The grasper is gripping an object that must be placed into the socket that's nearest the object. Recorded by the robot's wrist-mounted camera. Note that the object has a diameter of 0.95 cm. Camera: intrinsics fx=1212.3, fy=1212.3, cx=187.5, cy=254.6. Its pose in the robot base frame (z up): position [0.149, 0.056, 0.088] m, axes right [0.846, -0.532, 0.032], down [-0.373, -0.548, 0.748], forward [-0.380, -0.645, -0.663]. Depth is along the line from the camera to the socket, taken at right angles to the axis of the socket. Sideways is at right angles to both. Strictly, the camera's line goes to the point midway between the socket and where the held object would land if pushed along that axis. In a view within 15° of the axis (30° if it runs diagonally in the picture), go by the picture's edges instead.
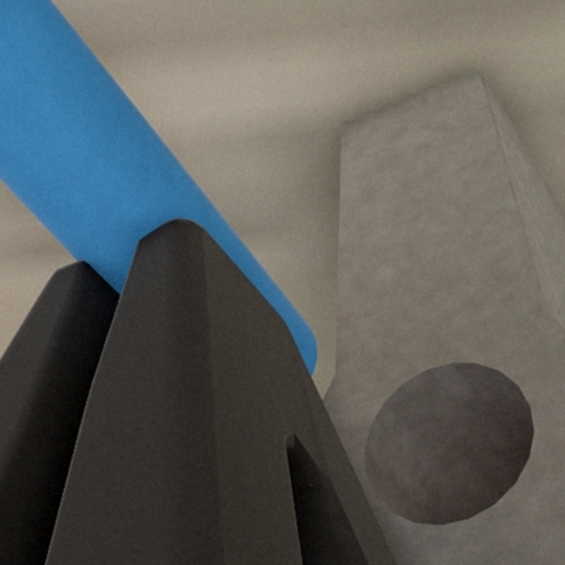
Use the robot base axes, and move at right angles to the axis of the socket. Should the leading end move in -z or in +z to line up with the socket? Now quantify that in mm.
+z, 5 mm
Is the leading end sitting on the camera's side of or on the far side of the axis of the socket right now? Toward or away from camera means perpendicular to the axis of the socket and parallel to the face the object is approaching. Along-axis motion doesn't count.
far side
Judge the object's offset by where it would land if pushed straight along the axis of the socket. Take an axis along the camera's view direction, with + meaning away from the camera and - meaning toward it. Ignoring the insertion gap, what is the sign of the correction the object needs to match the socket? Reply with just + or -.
-
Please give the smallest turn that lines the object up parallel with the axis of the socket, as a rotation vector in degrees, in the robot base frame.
[-3, 0, 5]
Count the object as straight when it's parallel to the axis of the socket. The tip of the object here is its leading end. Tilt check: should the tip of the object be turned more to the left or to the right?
right
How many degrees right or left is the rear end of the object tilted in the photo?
3° right.
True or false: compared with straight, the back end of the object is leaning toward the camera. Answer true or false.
true
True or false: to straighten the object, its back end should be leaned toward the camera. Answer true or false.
false
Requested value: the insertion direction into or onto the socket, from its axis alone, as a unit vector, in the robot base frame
[0.00, -1.00, 0.00]
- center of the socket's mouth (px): (446, 440)
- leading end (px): (264, 370)
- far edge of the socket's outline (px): (395, 390)
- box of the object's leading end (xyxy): [209, 316, 322, 426]
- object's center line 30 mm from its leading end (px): (58, 130)
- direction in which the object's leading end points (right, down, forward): [0.46, 0.54, 0.71]
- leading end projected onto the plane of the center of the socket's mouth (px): (320, 425)
